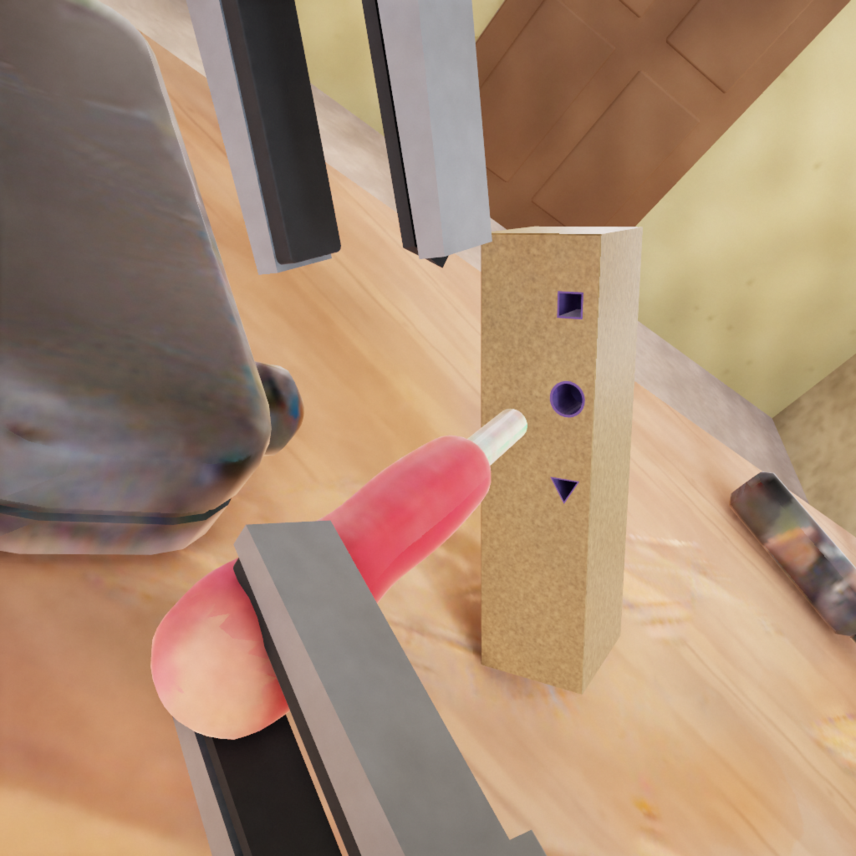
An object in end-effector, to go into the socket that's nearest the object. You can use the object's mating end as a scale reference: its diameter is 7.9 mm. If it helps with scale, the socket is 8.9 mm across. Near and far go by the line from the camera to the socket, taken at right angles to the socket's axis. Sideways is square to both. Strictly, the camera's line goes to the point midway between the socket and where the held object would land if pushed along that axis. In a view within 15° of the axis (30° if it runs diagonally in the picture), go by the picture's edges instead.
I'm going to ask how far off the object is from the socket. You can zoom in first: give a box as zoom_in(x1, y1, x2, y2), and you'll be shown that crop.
zoom_in(410, 310, 620, 520)
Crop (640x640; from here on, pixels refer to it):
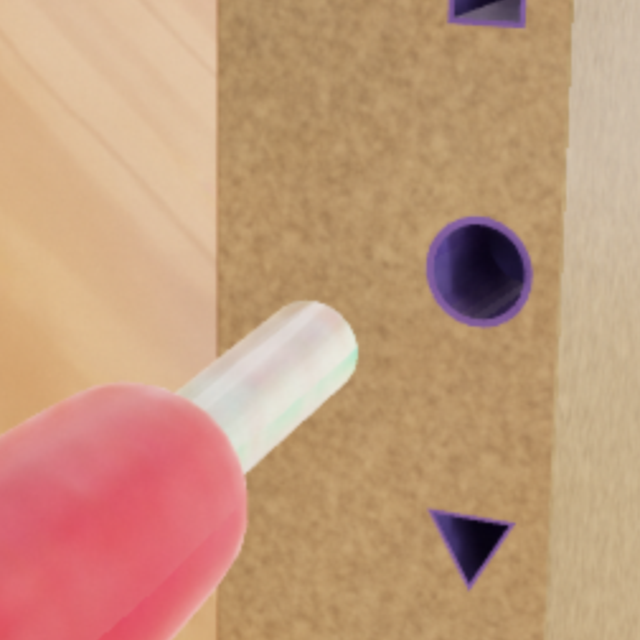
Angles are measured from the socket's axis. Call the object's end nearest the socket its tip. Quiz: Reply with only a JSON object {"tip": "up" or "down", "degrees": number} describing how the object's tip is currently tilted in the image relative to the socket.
{"tip": "up", "degrees": 4}
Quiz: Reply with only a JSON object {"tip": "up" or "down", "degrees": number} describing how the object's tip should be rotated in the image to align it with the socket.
{"tip": "down", "degrees": 4}
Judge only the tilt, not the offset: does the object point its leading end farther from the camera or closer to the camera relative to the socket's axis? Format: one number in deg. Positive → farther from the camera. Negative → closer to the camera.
2
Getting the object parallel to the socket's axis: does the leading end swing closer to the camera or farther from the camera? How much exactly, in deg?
closer, 2 degrees
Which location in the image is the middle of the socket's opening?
[478, 272]
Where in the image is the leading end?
[312, 346]
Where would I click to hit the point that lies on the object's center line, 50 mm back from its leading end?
[29, 579]
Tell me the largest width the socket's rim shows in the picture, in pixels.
98 px
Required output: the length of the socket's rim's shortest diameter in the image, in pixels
89 px
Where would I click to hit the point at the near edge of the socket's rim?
[517, 248]
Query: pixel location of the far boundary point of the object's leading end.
[275, 369]
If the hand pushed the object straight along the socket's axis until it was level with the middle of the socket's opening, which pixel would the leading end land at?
[468, 251]
